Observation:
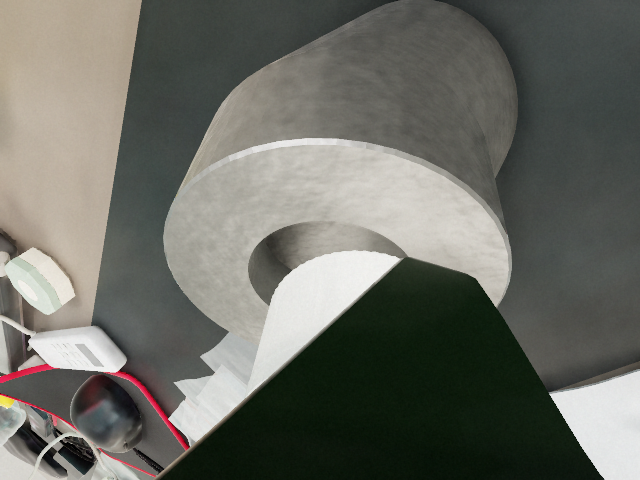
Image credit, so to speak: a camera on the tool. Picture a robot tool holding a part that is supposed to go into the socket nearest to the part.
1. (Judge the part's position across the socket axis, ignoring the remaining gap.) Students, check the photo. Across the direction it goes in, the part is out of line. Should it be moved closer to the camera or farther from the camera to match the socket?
Farther

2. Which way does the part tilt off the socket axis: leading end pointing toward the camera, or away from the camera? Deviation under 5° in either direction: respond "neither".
Away

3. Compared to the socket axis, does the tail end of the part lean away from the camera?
No

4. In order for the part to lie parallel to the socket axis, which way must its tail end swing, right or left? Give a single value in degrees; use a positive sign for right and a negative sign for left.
-0.5

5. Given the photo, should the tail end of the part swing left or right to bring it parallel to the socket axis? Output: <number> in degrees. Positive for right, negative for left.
-0.5
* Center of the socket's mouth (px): (331, 282)
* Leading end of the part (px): (359, 314)
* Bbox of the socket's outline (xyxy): [248, 221, 417, 329]
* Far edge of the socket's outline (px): (329, 329)
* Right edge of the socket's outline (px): (418, 291)
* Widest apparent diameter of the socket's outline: 170 px
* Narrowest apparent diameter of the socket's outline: 107 px
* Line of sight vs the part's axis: 49.8°
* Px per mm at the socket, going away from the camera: 3.2
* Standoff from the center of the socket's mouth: 8.8 mm
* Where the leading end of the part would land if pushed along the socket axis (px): (362, 274)
